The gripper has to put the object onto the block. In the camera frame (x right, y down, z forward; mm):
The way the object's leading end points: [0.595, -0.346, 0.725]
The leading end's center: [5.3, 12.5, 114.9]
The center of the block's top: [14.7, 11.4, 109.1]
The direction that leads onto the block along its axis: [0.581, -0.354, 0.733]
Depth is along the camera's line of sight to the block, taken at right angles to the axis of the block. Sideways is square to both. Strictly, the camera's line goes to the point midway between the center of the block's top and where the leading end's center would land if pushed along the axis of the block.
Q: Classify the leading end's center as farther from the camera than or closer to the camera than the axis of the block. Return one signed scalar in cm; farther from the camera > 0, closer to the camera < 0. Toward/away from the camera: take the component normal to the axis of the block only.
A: +0.9
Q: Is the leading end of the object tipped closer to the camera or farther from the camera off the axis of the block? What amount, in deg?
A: 0°
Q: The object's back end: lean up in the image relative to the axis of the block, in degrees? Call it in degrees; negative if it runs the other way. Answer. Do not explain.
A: +1
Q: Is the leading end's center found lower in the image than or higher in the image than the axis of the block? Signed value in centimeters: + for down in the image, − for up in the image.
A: -0.6
